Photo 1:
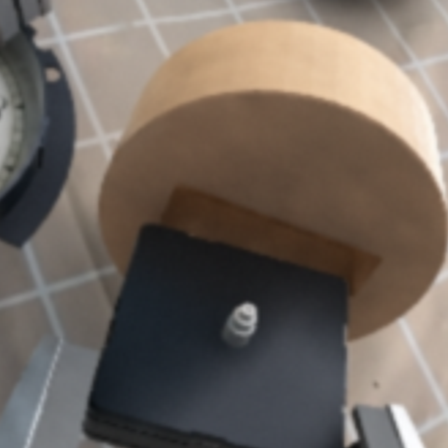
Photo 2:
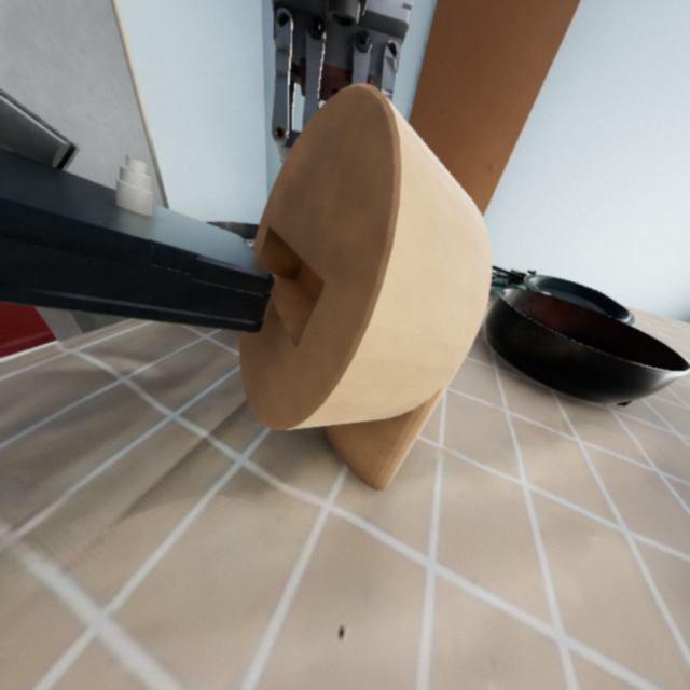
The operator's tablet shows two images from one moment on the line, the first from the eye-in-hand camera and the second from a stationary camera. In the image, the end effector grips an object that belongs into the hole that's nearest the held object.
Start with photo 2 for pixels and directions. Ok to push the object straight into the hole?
Not yet. Turn the object 4° clockwise, as seen from its rear end. Shift the object 3 mm toward the top of the picture and 7 mm toward the viewer. Then push it straight in.
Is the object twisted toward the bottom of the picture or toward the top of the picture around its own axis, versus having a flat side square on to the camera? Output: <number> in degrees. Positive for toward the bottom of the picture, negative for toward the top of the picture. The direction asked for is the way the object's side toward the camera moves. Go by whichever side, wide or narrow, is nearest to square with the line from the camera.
13
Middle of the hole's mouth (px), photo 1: (270, 243)
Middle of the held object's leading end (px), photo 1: (240, 266)
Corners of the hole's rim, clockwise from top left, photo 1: (176, 182), (384, 258), (353, 297), (157, 228)
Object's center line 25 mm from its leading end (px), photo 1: (228, 342)
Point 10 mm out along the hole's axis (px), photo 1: (266, 270)
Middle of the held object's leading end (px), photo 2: (250, 273)
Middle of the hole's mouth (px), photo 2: (279, 272)
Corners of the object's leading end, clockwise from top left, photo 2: (241, 235), (279, 277), (263, 334), (234, 271)
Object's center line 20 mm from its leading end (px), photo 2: (173, 252)
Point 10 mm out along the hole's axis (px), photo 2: (246, 261)
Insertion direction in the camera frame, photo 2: [0.78, 0.13, 0.61]
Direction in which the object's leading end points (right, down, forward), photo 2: [0.79, 0.09, 0.61]
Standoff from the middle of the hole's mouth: 7 mm
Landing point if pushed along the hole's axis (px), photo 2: (270, 280)
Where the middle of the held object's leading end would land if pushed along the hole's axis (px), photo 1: (243, 248)
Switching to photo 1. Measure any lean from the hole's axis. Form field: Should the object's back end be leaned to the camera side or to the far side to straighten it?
The back end should be leaned 2° to the camera side.
